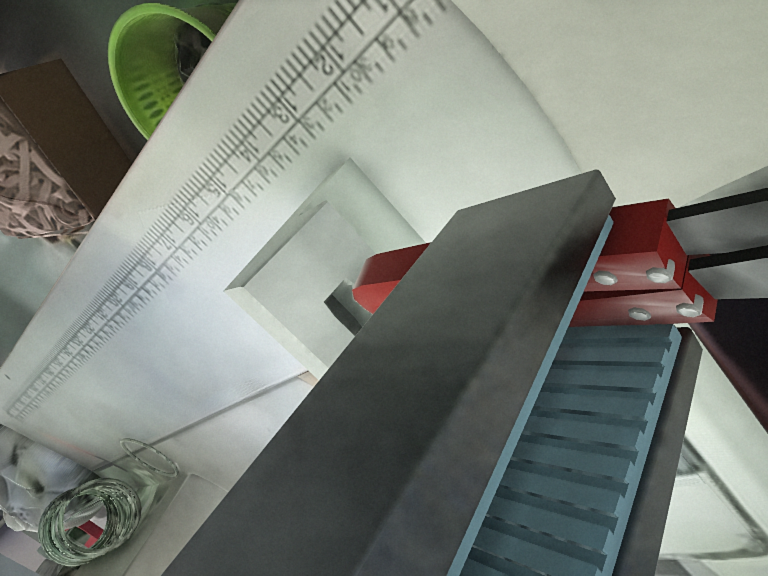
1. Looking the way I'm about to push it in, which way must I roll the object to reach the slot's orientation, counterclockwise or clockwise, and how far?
Clockwise, 13.7°.
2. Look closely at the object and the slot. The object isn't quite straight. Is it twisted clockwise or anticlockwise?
anticlockwise
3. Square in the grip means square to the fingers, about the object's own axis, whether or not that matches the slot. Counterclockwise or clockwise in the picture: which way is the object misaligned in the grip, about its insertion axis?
counterclockwise
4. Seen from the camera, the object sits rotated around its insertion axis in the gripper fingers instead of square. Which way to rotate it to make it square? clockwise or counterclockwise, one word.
clockwise
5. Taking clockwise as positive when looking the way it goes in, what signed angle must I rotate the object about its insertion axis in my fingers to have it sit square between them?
12.4°
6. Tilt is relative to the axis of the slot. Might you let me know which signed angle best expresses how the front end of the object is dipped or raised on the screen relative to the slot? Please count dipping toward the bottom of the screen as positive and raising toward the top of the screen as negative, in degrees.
+1.7°
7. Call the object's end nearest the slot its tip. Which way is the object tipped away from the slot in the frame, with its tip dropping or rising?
dropping
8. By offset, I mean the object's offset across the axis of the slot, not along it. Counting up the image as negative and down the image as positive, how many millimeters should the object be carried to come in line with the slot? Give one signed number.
+4.9 mm
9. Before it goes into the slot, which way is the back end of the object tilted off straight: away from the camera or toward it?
The back end is tilted 11.4° away from the camera.
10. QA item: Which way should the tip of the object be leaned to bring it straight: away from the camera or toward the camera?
The tip should be leaned 11.4° away from the camera.
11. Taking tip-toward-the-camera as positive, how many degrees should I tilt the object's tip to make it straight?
-11.4 degrees
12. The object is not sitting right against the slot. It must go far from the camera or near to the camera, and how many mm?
Far from the camera, by 1.9 mm.
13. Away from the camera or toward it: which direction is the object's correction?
Away from the camera.
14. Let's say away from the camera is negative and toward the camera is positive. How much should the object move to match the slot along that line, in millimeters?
-1.9 mm
